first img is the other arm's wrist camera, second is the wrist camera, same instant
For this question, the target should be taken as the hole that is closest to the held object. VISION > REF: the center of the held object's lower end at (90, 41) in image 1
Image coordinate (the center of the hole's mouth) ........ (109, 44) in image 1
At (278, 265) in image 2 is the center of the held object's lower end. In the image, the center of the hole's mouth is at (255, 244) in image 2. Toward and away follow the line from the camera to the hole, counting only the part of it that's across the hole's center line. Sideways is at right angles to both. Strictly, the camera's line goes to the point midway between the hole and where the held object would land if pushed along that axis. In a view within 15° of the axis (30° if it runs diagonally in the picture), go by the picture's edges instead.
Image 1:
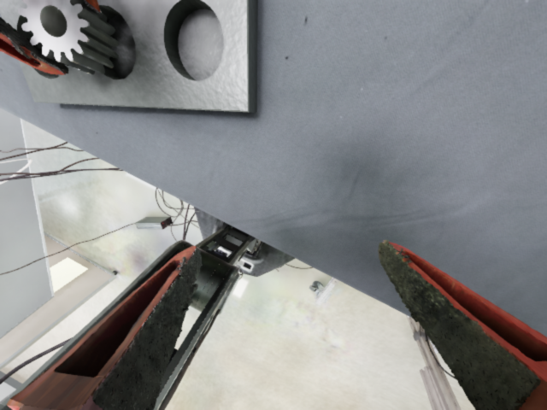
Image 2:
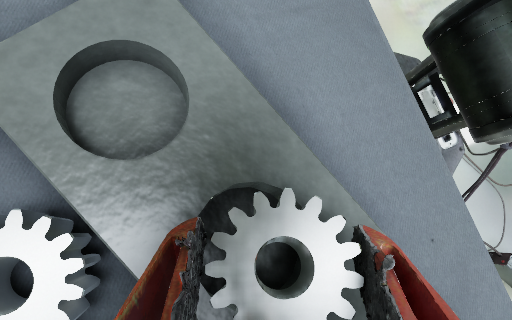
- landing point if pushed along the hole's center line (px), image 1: (100, 44)
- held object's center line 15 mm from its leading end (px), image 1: (69, 30)
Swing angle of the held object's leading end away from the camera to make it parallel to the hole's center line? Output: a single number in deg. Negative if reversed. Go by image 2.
-15
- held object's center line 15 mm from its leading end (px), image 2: (281, 266)
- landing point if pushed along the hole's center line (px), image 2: (271, 263)
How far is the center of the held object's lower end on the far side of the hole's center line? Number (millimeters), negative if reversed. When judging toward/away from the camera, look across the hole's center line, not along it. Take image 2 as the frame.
7.2
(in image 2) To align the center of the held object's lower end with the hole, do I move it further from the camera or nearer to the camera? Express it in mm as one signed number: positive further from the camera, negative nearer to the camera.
-7.2
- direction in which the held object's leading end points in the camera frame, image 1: [0.02, -0.28, 0.96]
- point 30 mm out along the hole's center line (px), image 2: (282, 247)
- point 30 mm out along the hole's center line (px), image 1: (63, 29)
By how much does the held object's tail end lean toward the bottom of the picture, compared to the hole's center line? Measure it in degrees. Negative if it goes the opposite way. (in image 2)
-1
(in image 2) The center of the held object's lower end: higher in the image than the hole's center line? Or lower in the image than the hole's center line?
lower
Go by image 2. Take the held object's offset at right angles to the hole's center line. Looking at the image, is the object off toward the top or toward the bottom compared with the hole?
It's off toward the bottom of the image.
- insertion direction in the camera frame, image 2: [-0.25, 0.21, 0.94]
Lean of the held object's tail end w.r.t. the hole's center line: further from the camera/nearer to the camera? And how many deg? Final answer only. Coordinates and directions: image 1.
10° nearer
